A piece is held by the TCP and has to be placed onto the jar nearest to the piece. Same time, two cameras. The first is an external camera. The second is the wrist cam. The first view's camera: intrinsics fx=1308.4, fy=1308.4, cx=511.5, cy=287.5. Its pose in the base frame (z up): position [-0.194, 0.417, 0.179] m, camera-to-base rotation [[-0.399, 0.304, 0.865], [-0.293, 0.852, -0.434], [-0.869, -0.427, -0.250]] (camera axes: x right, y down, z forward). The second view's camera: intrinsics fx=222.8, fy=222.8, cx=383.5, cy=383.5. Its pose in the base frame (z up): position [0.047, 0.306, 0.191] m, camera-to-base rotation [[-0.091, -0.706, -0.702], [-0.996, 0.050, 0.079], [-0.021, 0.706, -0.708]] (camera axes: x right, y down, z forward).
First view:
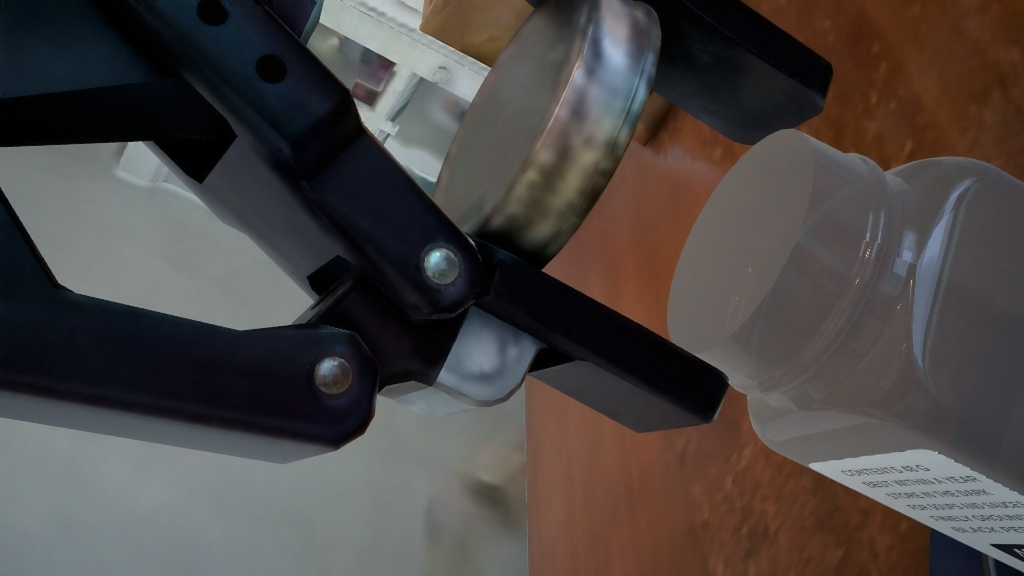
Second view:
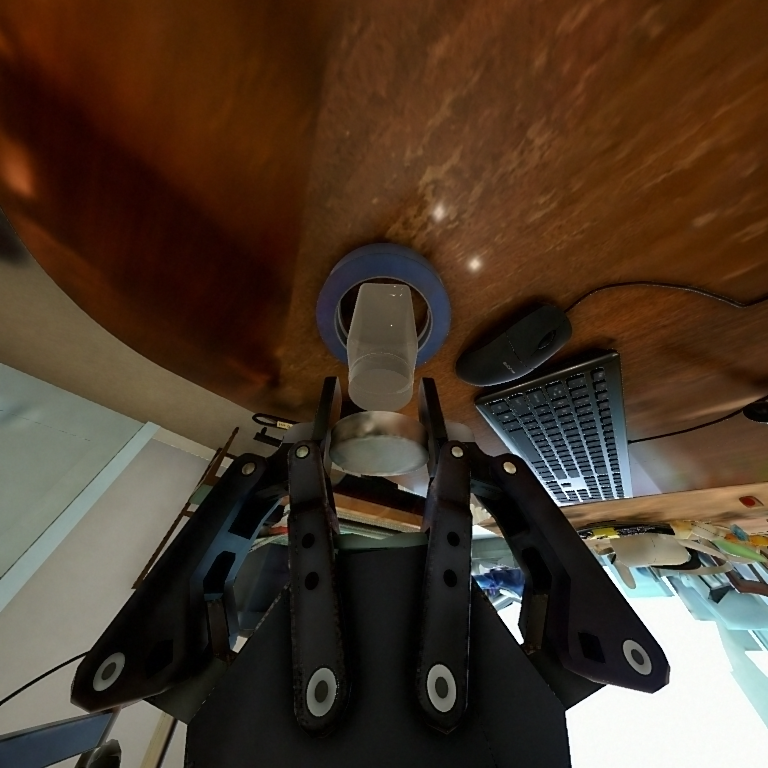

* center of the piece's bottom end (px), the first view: (567, 149)
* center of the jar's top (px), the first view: (735, 239)
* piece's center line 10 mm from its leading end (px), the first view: (507, 115)
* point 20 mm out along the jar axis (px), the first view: (618, 178)
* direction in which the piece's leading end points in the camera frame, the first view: [0.84, 0.44, 0.31]
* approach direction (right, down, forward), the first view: [0.87, 0.43, 0.25]
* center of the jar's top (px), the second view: (380, 393)
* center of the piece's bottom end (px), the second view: (379, 437)
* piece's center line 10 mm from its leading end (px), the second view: (378, 458)
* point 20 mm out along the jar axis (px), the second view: (379, 423)
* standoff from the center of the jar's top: 28 mm
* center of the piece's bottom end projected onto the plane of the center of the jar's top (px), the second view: (381, 393)
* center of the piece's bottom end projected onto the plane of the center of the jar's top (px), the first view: (734, 237)
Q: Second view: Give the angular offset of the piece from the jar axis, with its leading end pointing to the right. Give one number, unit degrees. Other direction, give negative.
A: 0
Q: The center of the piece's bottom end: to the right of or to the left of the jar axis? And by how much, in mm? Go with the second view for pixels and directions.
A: 0 mm
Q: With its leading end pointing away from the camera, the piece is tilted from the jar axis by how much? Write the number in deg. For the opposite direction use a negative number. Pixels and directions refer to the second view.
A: -4
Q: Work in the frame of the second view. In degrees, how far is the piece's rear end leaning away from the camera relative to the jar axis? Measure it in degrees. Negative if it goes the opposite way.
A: +4
